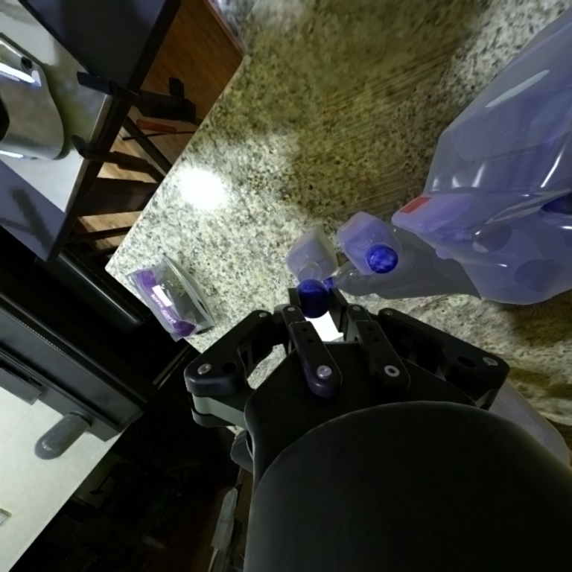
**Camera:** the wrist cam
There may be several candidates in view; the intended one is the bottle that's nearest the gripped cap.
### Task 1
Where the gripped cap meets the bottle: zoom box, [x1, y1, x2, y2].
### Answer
[240, 230, 340, 330]
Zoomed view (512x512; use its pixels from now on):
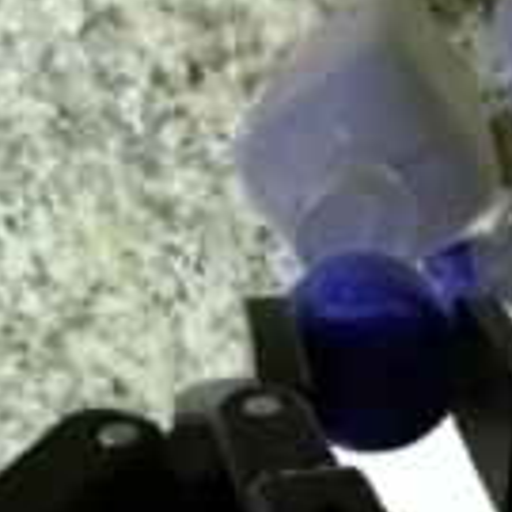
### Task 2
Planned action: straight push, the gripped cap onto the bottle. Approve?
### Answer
No. Swing the gripped cap's rear end 10.7° left and 2.9° to the far side, pivoting on its leading end. Shift the gripped cap 4 mm left and 8 mm to the far side. Then slide it straight on.
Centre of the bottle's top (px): (351, 244)
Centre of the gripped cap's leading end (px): (360, 331)
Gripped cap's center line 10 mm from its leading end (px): (368, 356)
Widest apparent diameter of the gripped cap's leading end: 173 px
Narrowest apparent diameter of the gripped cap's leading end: 153 px
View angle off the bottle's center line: 22.6°
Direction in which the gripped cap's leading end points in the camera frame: [-0.03, -0.39, 0.92]
